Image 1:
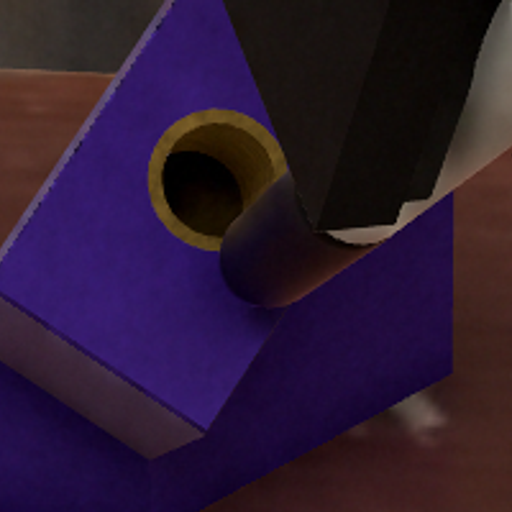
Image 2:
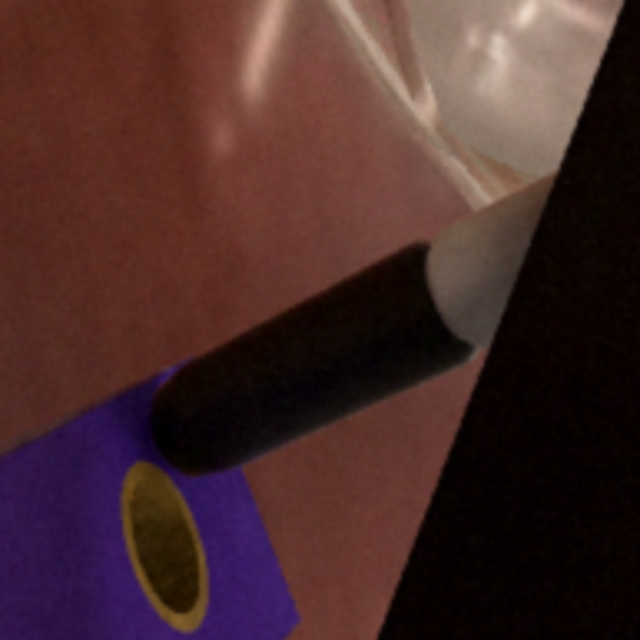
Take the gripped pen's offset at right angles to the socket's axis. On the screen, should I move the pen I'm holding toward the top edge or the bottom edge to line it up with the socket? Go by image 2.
bottom
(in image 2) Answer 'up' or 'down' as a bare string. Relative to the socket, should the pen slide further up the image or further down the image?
down
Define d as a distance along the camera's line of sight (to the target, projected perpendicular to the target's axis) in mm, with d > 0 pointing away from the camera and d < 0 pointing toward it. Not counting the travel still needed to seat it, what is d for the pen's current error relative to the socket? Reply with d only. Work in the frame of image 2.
4.6
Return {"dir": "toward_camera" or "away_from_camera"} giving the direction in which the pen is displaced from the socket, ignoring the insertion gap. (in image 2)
{"dir": "away_from_camera"}
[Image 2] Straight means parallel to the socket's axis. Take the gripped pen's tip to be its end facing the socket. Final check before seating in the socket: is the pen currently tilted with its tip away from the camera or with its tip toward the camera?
It is tilted with its tip 10° away from the camera.
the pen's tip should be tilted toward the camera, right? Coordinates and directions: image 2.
yes
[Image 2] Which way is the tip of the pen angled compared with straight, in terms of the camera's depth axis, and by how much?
Away from the camera, 10°
